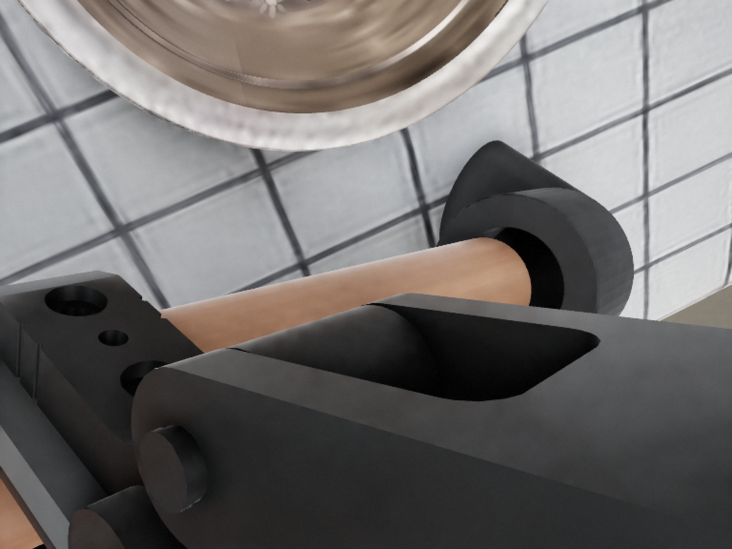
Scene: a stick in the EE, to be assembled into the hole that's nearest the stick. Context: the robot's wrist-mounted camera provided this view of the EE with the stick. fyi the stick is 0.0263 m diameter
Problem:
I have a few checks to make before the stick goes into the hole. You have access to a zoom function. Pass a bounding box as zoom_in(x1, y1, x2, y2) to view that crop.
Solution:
zoom_in(320, 170, 590, 440)
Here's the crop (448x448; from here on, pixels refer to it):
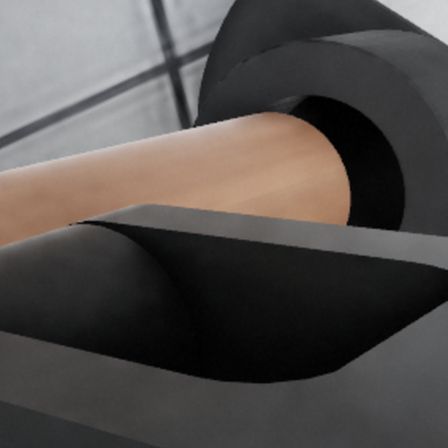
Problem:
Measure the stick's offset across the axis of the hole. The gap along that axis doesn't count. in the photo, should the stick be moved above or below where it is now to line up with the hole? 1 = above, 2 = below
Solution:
2
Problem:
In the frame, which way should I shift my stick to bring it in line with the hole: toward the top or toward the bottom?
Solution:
bottom
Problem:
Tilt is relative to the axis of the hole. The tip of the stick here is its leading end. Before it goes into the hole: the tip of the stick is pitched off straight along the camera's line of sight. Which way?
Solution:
Toward the lens
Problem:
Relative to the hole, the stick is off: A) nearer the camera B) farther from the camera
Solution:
B
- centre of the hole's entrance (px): (311, 190)
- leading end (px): (281, 190)
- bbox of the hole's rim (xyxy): [227, 95, 405, 283]
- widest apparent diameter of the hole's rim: 191 px
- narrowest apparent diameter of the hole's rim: 172 px
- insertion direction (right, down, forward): [0.60, -0.16, 0.78]
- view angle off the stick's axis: 32 degrees
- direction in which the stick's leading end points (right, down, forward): [0.65, -0.16, 0.74]
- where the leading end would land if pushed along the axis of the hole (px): (284, 188)
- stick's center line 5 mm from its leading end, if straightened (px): (267, 195)
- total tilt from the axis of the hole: 4 degrees
